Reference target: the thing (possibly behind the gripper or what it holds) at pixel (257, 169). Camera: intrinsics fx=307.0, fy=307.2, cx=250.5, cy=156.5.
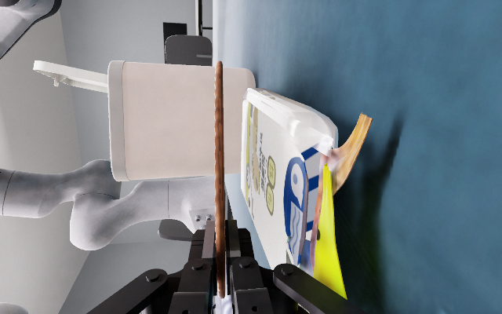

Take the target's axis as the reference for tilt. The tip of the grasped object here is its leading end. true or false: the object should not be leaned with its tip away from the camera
false
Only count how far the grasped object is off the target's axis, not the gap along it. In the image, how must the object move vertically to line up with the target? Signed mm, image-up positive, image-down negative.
+5.2 mm
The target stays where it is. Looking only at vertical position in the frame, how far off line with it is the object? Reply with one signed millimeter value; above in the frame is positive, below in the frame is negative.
-5.2 mm
